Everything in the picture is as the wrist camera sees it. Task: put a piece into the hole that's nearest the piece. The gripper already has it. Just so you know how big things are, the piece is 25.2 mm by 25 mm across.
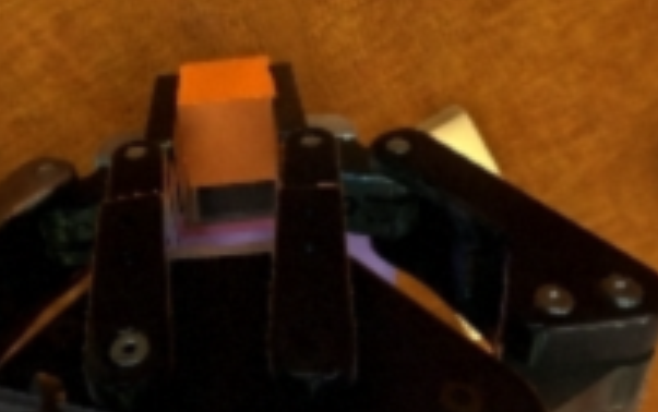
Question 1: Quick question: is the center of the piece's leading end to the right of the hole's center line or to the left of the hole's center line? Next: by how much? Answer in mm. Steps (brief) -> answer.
Leading end at [234, 158], hole at [240, 192]
Gap along the axis ≈ 13.3 mm
Pushed straight in, it lands at [238, 199]
Its miss has a component of 2.1 px to the left
Scale that way ≈ 3.39 px/mm
Offset = 2.1 / 3.39 = 0.6 mm
Final answer: Left, 0.6 mm

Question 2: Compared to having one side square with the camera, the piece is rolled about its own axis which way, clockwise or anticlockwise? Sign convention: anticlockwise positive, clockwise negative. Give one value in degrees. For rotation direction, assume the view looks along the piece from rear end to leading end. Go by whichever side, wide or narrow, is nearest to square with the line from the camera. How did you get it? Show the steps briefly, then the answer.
Across its leading end, its midline runs from [190, 162] to [278, 154]
Square to the camera, that would run from [190, 163] to [278, 153]
So it's rolled about 1° clockwise
Final answer: -1

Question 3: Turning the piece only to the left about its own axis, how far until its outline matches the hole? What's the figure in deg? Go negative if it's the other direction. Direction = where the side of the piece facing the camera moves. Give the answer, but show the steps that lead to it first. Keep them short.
Across its leading end, its midline runs from [190, 162] to [278, 154]
Matched to the hole, that would run from [190, 163] to [278, 153]
So it's rolled about 1° to the left
Final answer: -1
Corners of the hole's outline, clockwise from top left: [193, 174], [281, 165], [293, 212], [192, 222]
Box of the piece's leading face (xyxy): [189, 132, 282, 188]
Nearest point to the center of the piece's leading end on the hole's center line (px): [235, 152]
